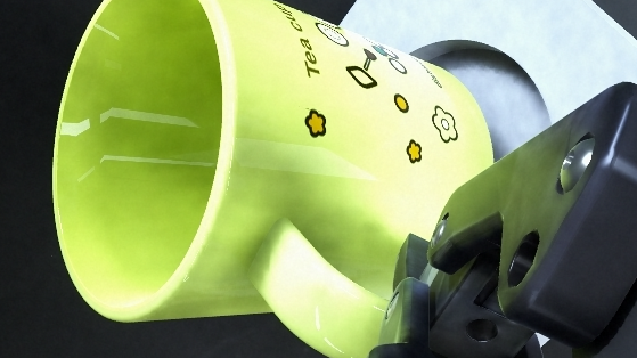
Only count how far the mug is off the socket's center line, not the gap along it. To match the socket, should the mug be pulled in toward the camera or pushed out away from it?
Pulled in
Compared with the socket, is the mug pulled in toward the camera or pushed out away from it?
Pushed out
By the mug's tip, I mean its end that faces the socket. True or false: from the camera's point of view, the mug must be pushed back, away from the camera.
False
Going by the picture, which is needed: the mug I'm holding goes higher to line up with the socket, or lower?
higher
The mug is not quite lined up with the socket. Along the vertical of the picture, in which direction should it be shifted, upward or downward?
Upward
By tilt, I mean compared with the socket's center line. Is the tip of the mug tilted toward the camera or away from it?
toward
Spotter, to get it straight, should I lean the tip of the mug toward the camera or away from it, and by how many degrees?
Away from the camera, 3.8°
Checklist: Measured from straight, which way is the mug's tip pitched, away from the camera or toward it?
The tip is pitched 3.8° toward the camera.
